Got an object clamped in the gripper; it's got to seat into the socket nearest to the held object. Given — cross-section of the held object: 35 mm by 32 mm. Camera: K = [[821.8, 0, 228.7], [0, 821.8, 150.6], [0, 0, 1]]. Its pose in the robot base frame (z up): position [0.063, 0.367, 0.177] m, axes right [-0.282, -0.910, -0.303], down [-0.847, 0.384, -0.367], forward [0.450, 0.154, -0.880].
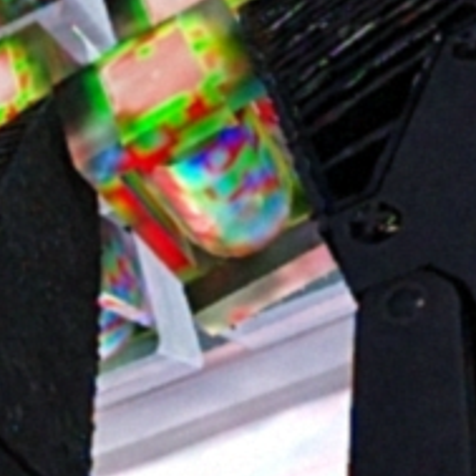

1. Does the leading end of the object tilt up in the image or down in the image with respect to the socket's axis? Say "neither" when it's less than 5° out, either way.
down
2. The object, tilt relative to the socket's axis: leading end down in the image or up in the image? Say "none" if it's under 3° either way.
down
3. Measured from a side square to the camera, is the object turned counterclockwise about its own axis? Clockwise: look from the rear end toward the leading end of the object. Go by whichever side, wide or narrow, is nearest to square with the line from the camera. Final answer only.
no
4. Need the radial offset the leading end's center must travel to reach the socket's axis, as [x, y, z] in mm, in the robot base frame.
[7.3, -0.2, 0.0]
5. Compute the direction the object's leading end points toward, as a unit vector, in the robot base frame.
[-0.25, 0.00, -0.97]
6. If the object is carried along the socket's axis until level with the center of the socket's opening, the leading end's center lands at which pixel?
(269, 245)
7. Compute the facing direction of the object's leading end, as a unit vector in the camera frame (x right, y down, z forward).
[0.37, 0.57, 0.74]
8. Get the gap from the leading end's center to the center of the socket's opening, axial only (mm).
6 mm
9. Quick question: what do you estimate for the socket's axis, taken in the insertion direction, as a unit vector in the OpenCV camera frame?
[0.30, 0.37, 0.88]
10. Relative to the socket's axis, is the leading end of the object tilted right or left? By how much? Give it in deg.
right, 4°
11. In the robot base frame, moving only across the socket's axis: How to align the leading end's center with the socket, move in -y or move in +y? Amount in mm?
0 mm
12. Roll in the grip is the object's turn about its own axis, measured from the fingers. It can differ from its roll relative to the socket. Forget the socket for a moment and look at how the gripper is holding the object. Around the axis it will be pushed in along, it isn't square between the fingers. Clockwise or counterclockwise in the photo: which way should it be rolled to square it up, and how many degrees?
clockwise, 8 degrees
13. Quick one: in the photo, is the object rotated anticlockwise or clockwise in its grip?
It's rotated anticlockwise in its grip.
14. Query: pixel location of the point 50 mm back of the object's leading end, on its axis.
(155, 82)
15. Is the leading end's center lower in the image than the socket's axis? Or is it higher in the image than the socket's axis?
lower
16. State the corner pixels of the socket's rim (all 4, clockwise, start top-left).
(152, 168), (317, 98), (384, 266), (199, 337)
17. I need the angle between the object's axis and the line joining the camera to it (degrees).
36°
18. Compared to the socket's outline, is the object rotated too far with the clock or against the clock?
against
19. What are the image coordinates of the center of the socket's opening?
(260, 214)
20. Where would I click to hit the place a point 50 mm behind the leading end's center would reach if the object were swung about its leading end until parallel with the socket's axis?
(172, 146)
